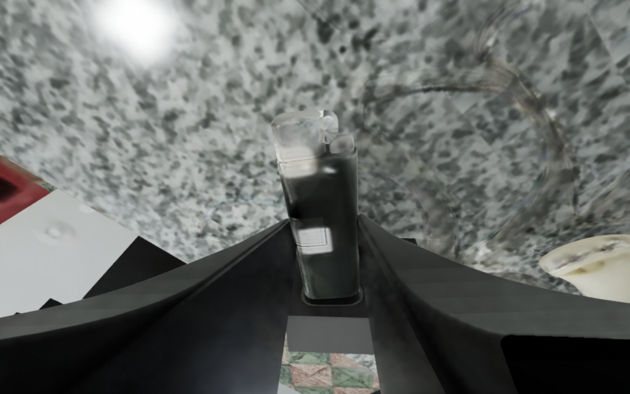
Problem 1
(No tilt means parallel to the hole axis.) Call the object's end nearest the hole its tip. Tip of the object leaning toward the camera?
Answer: No
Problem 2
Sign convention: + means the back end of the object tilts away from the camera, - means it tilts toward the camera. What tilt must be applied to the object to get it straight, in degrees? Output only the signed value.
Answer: +4
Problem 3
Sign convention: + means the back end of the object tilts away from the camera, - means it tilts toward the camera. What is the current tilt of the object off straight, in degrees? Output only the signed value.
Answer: -4
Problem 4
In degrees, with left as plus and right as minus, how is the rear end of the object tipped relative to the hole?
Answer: +5°
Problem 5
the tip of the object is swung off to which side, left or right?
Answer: right
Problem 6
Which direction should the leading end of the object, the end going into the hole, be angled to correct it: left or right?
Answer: left
